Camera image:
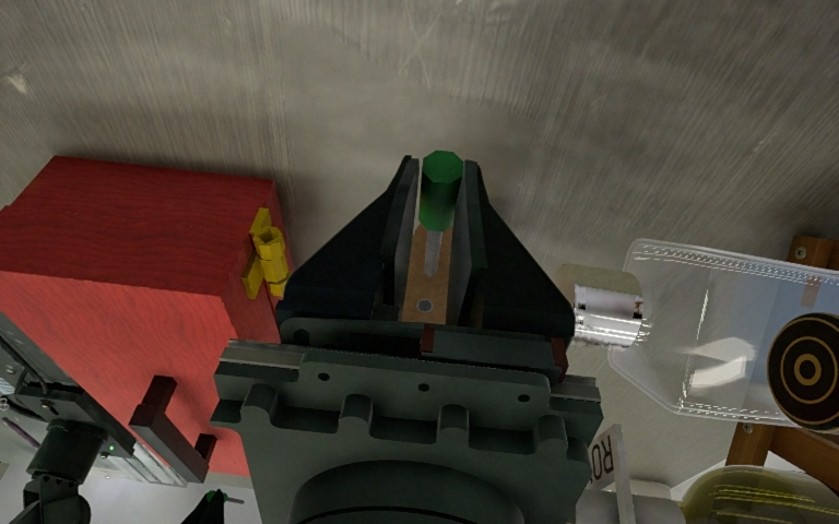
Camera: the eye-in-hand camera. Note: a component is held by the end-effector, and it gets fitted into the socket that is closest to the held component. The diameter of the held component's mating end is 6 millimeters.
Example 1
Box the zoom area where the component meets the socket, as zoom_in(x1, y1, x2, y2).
zoom_in(360, 220, 470, 330)
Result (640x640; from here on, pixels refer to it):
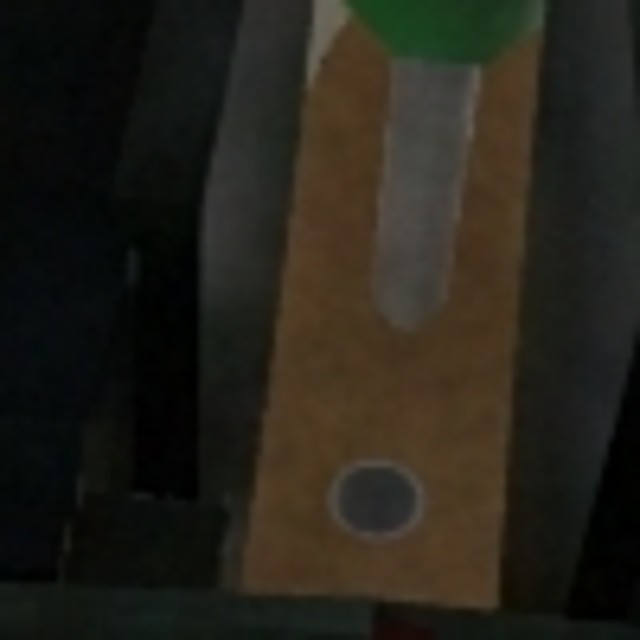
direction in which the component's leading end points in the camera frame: [-0.04, 0.48, 0.87]
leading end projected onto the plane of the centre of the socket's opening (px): (390, 435)
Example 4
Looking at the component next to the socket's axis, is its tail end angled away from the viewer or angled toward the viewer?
toward
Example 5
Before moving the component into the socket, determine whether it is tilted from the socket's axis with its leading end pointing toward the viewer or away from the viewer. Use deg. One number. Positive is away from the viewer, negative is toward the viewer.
10
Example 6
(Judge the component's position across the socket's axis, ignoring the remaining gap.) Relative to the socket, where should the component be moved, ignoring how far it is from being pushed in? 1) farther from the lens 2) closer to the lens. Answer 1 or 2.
2
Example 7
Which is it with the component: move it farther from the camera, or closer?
Move it closer to the camera, 6.6 mm.
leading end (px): (405, 314)
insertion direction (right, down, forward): [-0.06, 0.63, 0.77]
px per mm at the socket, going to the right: 12.0
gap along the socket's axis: 16.9 mm
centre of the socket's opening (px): (376, 499)
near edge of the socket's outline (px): (372, 534)
